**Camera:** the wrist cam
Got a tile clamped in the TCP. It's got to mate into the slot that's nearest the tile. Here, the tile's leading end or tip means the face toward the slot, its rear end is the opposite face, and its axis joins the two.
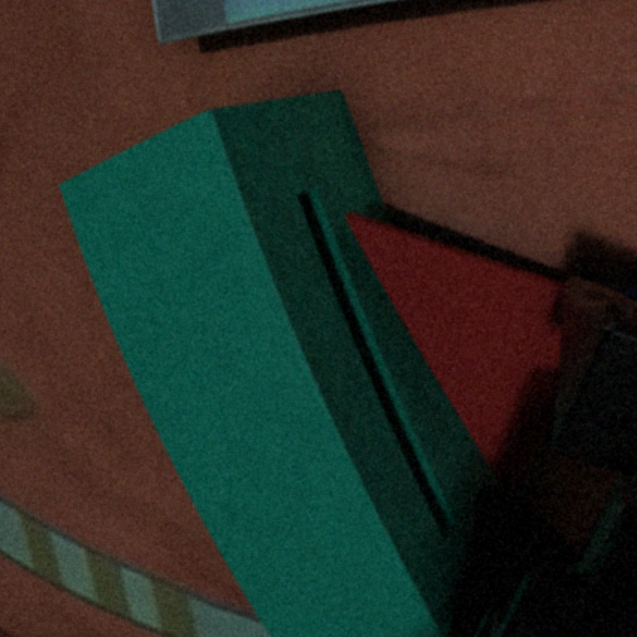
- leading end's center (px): (433, 369)
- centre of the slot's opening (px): (378, 373)
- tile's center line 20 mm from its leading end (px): (508, 337)
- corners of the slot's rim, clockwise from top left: (296, 194), (315, 186), (456, 523), (446, 542)
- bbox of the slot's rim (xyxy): [296, 186, 456, 542]
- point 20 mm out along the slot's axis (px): (455, 355)
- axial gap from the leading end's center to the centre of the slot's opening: 8.0 mm
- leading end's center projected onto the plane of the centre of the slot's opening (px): (404, 376)
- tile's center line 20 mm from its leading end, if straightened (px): (509, 350)

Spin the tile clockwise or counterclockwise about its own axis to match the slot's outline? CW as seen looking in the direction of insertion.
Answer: clockwise

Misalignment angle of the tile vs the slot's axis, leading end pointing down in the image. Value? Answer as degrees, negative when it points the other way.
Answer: 9

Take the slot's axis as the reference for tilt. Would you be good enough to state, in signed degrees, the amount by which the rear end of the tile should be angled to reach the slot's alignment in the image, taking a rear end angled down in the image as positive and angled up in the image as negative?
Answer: +9°

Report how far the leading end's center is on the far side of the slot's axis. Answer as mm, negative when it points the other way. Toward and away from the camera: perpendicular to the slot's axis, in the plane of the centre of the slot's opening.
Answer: 11.7

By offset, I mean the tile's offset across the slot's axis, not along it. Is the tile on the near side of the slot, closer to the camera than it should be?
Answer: No

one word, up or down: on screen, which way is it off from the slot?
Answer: down

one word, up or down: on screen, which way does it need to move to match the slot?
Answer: up

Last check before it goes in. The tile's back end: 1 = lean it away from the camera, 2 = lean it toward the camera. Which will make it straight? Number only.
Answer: 2

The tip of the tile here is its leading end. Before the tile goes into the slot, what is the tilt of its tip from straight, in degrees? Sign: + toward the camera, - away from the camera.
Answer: +9°
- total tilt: 13°
